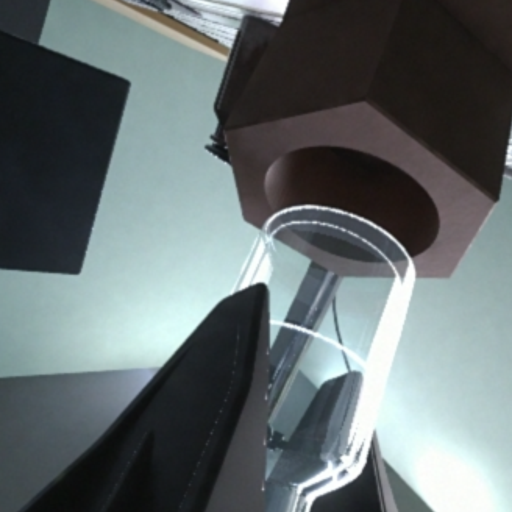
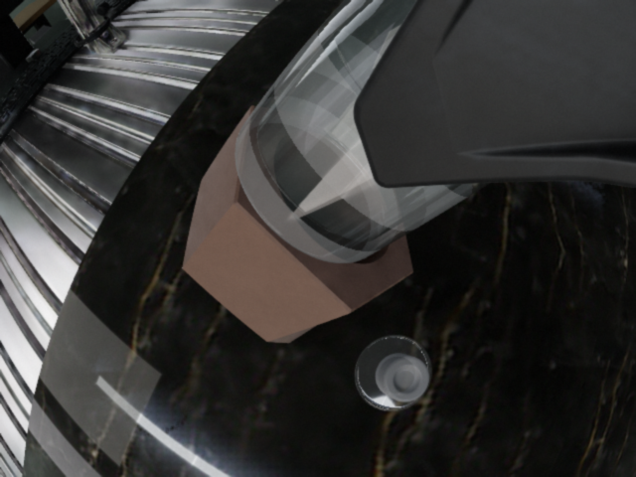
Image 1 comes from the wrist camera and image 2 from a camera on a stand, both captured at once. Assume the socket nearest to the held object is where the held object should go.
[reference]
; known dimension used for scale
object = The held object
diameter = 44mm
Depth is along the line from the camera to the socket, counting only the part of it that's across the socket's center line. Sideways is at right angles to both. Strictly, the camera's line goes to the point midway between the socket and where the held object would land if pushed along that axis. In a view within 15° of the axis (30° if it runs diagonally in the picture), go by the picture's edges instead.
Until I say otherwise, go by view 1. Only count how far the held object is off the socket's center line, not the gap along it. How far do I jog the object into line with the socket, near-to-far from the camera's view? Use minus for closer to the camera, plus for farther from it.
-14.9 mm
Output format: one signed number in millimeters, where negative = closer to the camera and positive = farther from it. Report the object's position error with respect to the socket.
14.9
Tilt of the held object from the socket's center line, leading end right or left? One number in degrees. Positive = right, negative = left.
1
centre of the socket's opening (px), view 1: (349, 213)
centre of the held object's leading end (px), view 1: (339, 252)
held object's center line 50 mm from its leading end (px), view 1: (274, 428)
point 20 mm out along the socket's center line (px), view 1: (325, 280)
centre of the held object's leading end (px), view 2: (311, 185)
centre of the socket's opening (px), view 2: (340, 191)
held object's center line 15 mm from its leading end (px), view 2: (352, 148)
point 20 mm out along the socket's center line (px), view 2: (391, 152)
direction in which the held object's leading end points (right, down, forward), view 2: [-0.62, 0.44, 0.65]
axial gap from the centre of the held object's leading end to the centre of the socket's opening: 3.2 mm
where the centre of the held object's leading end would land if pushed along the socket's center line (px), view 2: (303, 192)
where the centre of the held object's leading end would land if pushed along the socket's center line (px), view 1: (342, 243)
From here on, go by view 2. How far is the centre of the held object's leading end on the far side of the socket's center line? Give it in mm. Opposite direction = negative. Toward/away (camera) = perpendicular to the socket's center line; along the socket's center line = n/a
-13.6
